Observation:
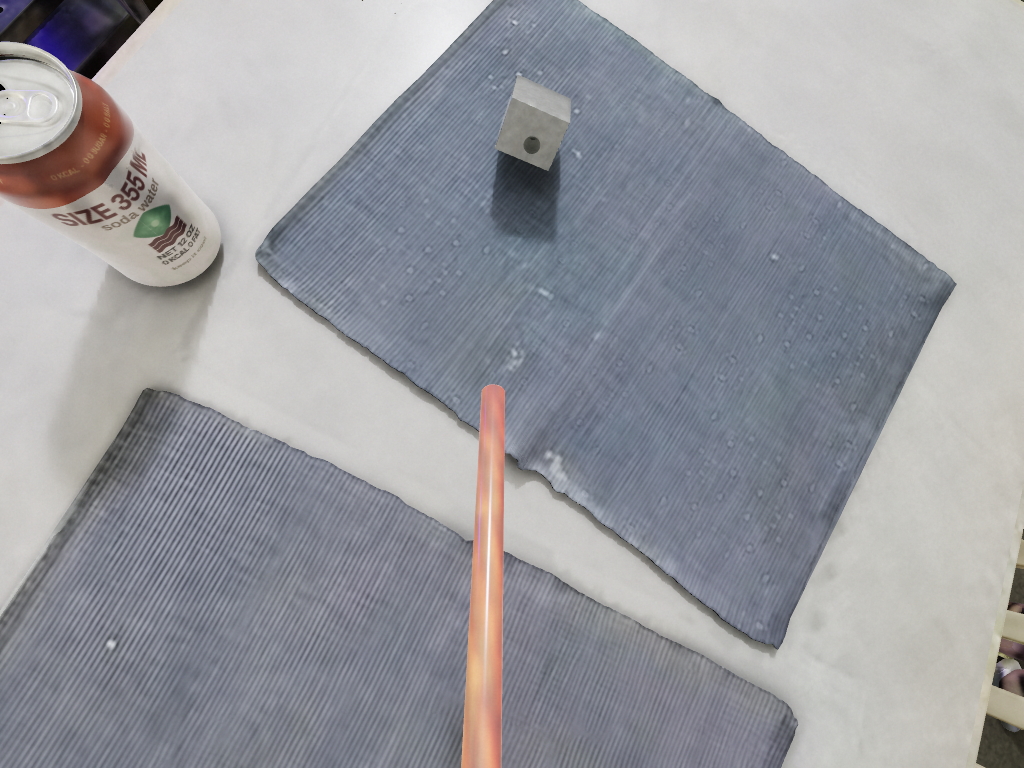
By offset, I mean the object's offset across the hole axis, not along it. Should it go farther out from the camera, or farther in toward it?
Farther out from the camera, 3 mm.
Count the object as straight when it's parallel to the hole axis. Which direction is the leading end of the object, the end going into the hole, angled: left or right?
left
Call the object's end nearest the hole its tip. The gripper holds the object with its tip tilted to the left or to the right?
The tip is tilted to the left.
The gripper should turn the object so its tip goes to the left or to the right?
So the tip goes to the right.
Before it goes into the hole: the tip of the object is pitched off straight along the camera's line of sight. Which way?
Away from the lens
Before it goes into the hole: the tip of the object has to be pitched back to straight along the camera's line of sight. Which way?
Toward the lens
